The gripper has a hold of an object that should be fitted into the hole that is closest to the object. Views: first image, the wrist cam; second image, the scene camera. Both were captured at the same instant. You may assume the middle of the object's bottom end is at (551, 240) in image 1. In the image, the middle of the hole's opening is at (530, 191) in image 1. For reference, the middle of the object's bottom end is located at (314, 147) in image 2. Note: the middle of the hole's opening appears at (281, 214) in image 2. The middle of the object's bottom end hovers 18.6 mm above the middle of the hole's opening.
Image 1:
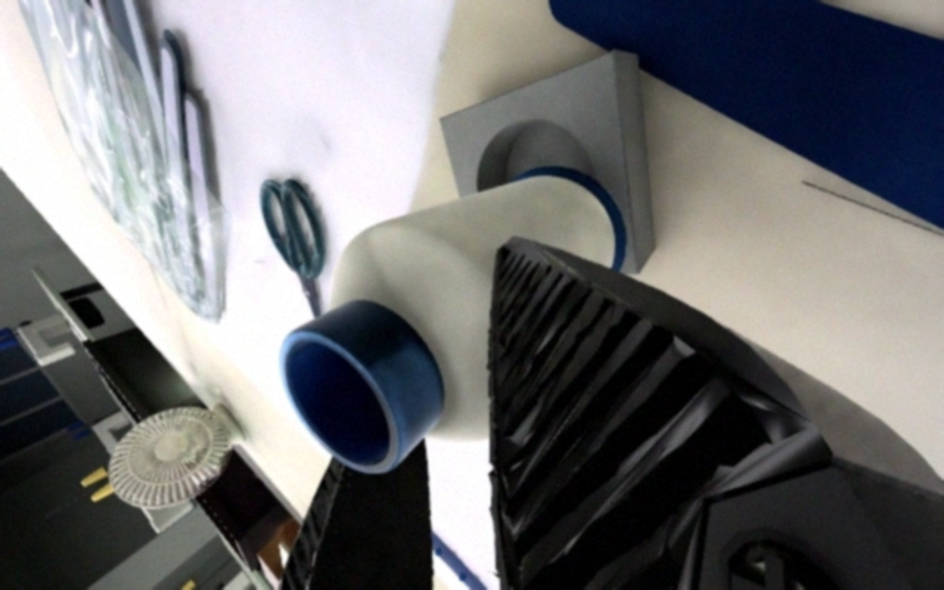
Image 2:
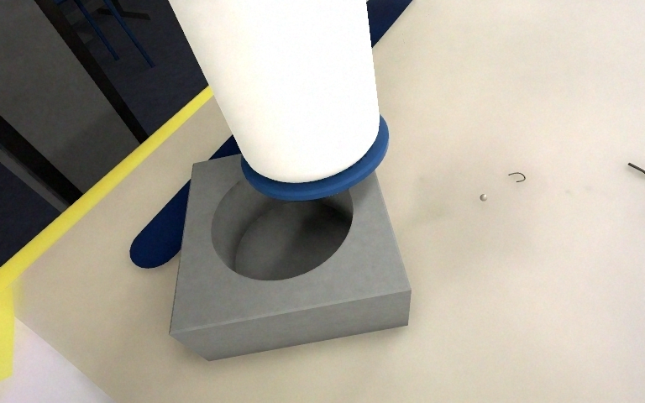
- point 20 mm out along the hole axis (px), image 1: (508, 201)
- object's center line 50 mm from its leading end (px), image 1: (496, 282)
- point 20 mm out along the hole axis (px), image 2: (267, 181)
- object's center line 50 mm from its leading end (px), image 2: (276, 13)
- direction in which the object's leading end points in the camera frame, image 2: [0.21, 0.68, 0.71]
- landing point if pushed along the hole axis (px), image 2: (321, 178)
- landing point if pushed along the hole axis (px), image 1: (568, 227)
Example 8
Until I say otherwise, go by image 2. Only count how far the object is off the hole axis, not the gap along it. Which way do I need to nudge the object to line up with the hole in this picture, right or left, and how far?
Left, 21 mm
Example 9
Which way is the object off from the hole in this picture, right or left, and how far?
Right, 21 mm
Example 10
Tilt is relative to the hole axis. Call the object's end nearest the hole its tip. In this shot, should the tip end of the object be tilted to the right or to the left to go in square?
It should be tilted to the left.
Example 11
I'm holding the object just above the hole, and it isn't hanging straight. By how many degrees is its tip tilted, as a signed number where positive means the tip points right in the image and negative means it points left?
2°
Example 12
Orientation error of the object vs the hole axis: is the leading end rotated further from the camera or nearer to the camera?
nearer
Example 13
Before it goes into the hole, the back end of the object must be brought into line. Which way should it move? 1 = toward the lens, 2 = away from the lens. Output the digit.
1
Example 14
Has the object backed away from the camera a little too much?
Yes
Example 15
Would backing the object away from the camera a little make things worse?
Yes
